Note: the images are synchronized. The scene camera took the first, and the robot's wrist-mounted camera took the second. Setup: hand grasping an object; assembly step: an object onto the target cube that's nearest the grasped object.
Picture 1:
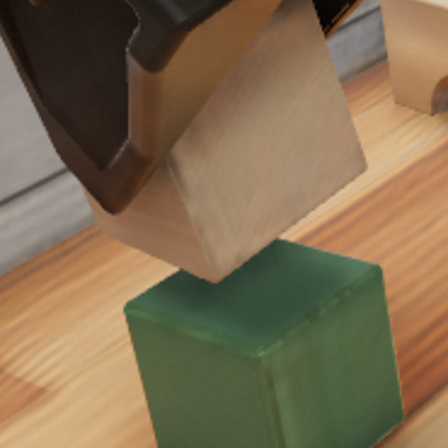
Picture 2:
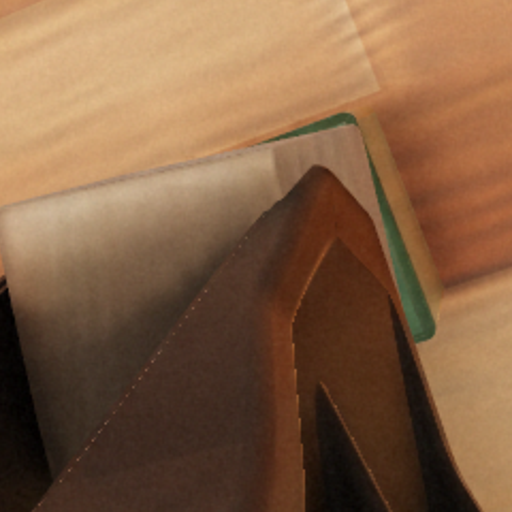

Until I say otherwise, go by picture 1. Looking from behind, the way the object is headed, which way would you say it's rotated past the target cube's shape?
Clockwise.
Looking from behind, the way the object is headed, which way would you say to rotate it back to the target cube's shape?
Counterclockwise.
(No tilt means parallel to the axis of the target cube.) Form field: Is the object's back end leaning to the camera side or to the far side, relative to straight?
The back end leans 5° to the camera side.
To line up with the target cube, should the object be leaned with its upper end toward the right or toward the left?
Its upper end should be leaned toward the right.
